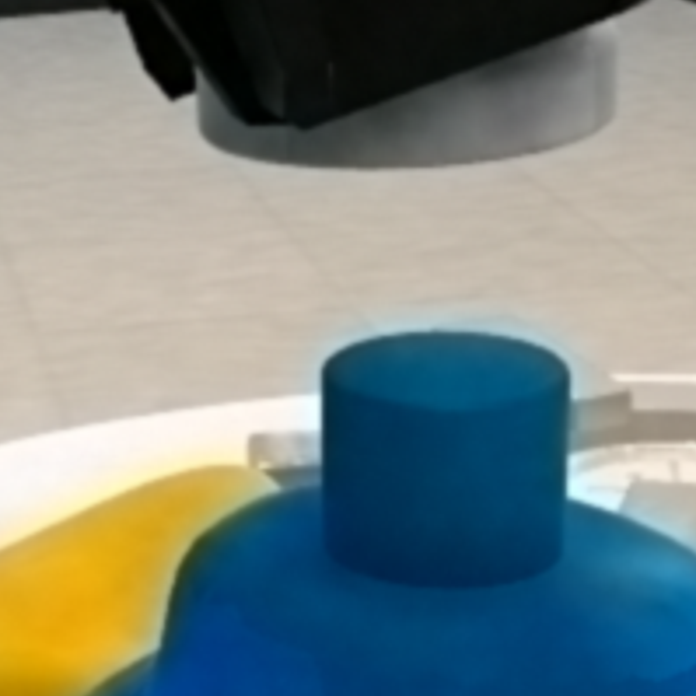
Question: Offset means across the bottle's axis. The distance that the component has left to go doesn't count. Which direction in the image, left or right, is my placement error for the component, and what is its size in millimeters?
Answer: Left, 2 mm
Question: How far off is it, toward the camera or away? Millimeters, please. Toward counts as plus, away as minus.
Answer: +1 mm
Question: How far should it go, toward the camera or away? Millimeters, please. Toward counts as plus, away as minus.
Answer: -1 mm
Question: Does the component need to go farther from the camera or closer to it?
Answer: Farther from the camera, by 1 mm.
